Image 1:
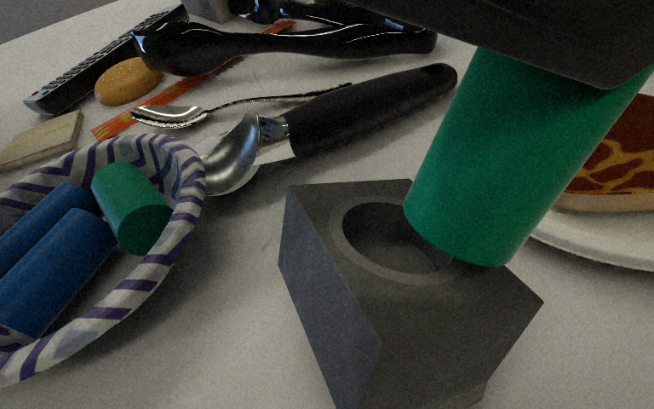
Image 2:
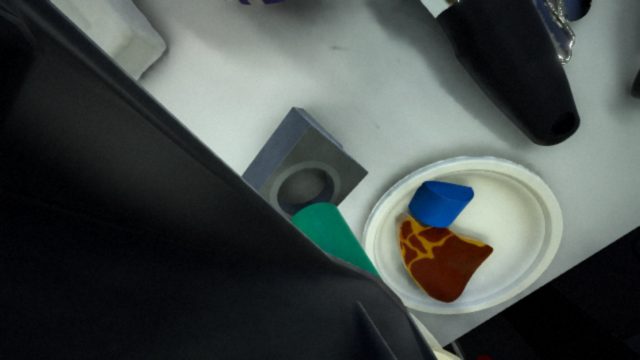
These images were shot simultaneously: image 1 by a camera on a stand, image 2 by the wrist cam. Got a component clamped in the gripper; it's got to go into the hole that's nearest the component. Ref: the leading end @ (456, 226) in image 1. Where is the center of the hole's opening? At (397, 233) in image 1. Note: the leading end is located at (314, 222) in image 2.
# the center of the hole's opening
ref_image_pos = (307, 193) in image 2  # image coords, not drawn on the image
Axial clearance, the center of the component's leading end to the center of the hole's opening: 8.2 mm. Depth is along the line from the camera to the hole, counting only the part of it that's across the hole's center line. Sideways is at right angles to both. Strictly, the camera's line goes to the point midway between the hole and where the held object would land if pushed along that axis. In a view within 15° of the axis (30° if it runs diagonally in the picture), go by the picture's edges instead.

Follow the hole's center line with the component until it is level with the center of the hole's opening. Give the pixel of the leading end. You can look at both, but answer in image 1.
(445, 250)

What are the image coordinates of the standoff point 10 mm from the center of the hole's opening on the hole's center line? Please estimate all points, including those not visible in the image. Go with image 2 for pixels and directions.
(313, 205)

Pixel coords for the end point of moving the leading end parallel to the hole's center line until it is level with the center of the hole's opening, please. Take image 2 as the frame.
(309, 212)

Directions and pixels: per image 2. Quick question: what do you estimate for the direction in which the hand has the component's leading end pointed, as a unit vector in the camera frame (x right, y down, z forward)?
[-0.37, -0.59, 0.71]

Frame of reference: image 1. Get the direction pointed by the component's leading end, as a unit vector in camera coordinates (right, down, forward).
[-0.27, 0.80, 0.53]

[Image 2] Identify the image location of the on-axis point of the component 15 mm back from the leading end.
(325, 245)

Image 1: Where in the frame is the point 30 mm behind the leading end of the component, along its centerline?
(522, 117)

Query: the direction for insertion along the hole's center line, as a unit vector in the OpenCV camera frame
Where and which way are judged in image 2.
[-0.34, -0.52, 0.78]

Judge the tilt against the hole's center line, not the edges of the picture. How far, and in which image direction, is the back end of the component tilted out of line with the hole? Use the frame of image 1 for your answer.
5.8° to the right
